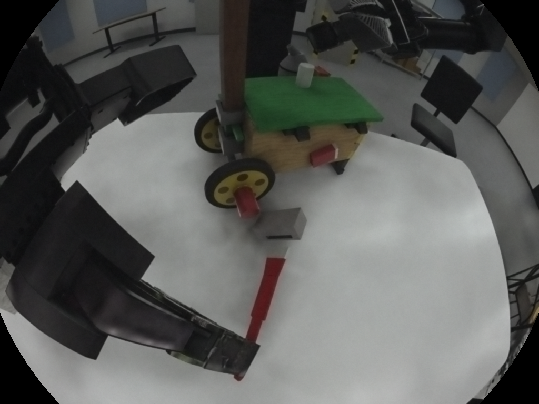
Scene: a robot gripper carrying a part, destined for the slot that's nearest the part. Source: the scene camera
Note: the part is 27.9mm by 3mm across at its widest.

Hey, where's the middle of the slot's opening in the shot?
(278, 237)
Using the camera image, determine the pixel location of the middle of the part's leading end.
(279, 247)
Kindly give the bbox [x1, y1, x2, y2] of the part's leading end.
[268, 246, 290, 247]
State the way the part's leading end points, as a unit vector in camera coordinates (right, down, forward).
[0.28, -0.84, 0.46]
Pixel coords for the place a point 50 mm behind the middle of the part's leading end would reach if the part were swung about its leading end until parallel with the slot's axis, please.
(260, 291)
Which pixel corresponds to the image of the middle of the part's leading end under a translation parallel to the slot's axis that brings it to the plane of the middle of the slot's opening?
(281, 241)
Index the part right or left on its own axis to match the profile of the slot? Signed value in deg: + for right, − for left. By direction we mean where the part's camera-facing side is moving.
10
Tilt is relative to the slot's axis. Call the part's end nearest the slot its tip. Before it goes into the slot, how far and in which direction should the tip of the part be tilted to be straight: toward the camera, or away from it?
16° away from the camera
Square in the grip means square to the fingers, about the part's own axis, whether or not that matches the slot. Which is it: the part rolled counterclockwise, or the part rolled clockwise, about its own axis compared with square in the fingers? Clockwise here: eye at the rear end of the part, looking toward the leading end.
Counterclockwise
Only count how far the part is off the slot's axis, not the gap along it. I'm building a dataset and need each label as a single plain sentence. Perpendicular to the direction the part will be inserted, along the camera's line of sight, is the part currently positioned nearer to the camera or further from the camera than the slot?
It is positioned further from the camera.
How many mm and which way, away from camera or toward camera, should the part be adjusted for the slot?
5.5 mm toward the camera.
